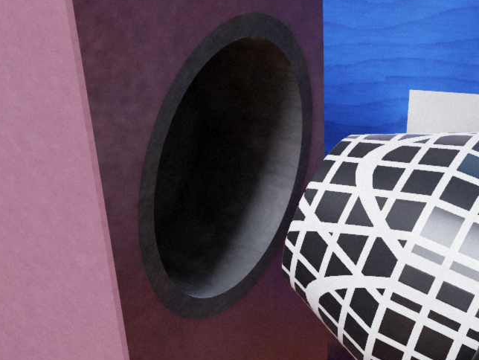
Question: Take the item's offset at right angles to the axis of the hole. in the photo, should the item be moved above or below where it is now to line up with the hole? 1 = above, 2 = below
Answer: 1
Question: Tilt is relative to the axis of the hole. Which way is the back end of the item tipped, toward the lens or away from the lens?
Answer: Away from the lens
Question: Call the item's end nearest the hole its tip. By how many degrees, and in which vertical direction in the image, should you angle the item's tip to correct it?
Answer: 9° down
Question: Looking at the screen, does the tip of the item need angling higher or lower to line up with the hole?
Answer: Lower
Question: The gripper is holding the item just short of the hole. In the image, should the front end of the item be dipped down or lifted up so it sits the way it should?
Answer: down
